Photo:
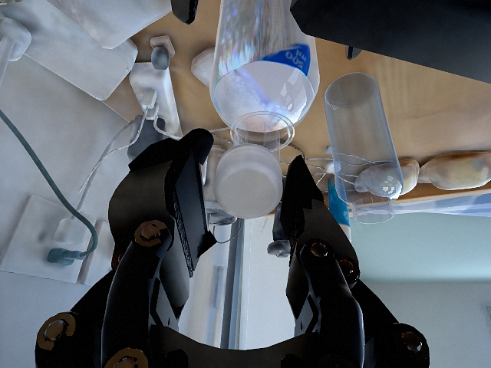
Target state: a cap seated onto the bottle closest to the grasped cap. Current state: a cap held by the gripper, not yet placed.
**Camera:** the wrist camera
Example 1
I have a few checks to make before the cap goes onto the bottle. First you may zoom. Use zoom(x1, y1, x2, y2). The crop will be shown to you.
zoom(180, 110, 320, 250)
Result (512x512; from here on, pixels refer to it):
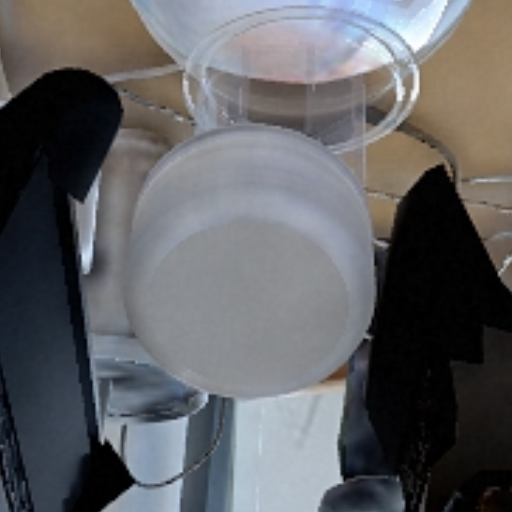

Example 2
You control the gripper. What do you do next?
Tilt the cap's tail end 29° further from the camera, pivoting on its leading end. Shift the cap 3.4 mm to the right and 5.7 mm further from the camera. Then slide it straight on.
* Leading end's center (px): (252, 229)
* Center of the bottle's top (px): (280, 177)
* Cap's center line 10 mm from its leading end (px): (249, 272)
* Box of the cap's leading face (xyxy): [134, 121, 370, 324]
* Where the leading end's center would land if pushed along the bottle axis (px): (255, 152)
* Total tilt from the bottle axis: 29°
